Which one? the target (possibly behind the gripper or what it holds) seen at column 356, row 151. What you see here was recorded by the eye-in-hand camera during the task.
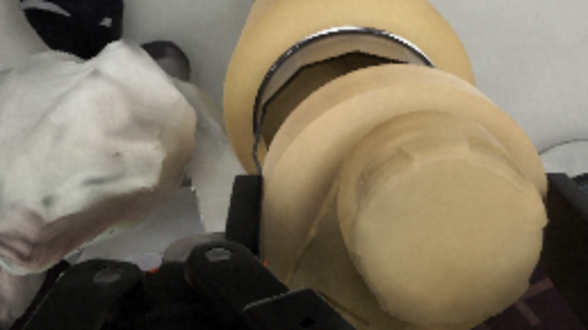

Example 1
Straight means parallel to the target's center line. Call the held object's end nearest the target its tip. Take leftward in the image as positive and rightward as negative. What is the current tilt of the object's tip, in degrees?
4.4°

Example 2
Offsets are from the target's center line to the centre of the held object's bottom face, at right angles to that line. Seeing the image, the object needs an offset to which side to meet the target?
The left

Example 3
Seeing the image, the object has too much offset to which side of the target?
The right
